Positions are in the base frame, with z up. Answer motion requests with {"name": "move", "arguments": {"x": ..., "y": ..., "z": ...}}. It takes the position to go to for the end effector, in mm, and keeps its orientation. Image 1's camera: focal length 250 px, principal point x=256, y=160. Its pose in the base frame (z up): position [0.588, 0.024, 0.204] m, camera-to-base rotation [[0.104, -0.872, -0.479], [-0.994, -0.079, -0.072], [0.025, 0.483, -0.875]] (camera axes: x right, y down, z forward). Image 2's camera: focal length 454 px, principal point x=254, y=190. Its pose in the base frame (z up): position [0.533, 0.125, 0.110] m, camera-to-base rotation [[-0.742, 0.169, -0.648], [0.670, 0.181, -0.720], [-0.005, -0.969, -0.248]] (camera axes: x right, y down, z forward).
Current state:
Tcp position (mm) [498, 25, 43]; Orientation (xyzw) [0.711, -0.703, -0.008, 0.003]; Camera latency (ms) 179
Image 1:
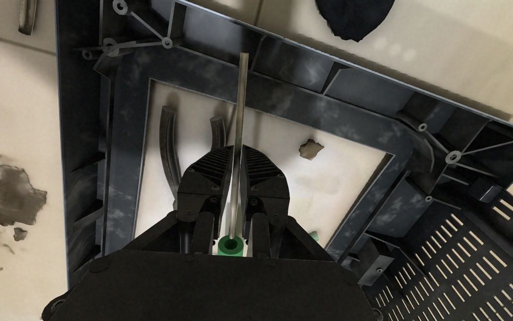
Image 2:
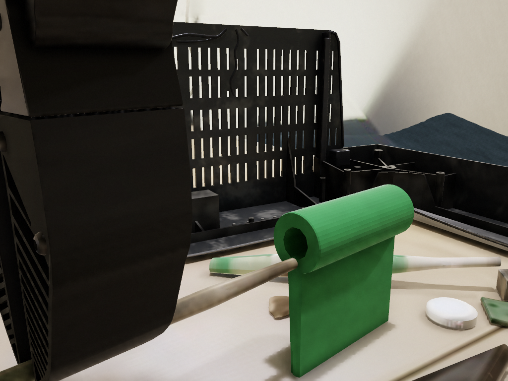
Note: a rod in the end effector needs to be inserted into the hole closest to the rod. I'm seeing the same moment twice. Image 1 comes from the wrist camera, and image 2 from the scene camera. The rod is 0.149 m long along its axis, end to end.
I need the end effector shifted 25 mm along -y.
{"name": "move", "arguments": {"x": 498, "y": 0, "z": 43}}

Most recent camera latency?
179 ms

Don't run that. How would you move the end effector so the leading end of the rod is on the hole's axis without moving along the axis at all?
{"name": "move", "arguments": {"x": 498, "y": 25, "z": 50}}
